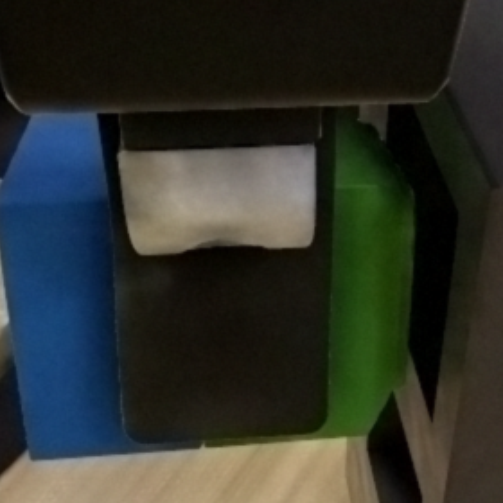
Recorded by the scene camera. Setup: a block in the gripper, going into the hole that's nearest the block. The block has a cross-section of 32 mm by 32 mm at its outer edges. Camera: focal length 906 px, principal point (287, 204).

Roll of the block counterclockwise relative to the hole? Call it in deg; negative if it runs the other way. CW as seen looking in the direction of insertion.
14
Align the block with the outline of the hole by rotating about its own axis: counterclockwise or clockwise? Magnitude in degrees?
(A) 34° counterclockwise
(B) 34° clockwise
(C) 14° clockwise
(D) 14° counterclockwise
C
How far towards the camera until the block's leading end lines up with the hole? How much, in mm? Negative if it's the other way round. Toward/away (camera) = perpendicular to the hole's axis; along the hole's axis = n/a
1.2
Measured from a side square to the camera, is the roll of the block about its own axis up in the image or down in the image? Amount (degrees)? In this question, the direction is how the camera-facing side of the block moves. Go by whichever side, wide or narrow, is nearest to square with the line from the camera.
down, 28°
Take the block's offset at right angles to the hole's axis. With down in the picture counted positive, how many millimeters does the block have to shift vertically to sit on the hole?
-1.5 mm
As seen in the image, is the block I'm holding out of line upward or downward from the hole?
downward
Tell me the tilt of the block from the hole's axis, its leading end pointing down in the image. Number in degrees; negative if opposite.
2
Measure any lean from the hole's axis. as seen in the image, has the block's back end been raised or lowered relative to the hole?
it's been raised.
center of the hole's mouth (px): (411, 236)
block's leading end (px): (387, 250)
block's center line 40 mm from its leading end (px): (62, 267)
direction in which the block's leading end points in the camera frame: [0.99, -0.05, 0.10]
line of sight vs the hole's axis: 78°
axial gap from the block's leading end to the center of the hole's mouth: 3.0 mm
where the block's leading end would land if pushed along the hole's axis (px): (410, 248)
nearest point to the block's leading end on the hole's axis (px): (387, 238)
